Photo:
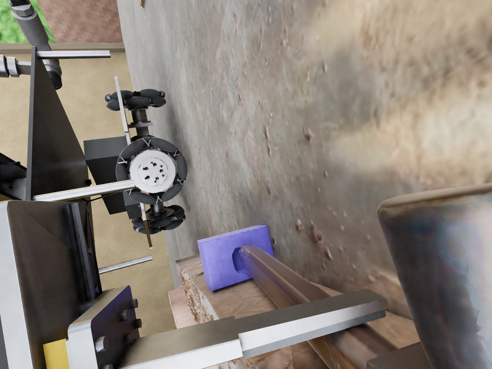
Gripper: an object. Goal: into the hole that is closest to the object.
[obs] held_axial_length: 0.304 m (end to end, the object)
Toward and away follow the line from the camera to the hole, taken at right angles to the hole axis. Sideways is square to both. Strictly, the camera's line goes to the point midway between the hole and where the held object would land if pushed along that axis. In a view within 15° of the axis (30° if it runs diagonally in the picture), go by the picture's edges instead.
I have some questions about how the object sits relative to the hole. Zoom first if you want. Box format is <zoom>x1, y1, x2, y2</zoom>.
<zoom>200, 210, 300, 310</zoom>
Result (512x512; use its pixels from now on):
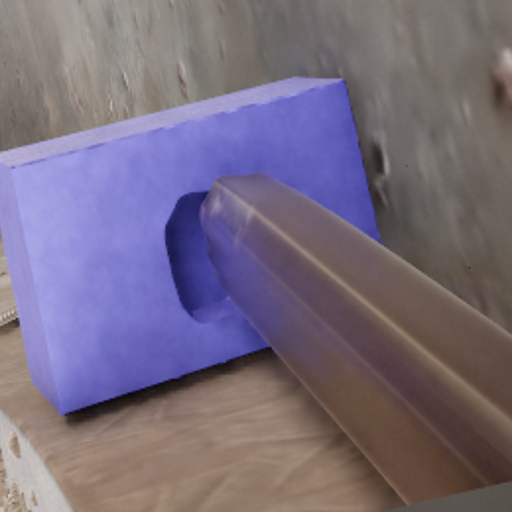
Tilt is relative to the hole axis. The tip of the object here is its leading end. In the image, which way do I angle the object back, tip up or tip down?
Tip down
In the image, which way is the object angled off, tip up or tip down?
Tip up
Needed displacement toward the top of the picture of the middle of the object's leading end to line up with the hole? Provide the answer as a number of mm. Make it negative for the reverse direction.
-7
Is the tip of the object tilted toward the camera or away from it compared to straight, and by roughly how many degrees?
Away from the camera, 8°
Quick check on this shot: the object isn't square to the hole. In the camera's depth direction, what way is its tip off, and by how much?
Away from the camera, 8°
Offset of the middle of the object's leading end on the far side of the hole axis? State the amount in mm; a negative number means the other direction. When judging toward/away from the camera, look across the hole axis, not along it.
5
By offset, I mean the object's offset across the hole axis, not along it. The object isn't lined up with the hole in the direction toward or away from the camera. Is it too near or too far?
Too far
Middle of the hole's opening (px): [214, 252]
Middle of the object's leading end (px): [247, 231]
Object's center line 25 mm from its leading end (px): [267, 249]
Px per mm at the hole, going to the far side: 3.9
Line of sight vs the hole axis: 20°
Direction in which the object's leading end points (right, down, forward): [-0.17, 0.09, 0.98]
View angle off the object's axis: 14°
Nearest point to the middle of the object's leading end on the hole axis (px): [217, 254]
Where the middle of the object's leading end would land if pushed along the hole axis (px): [244, 230]
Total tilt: 10°
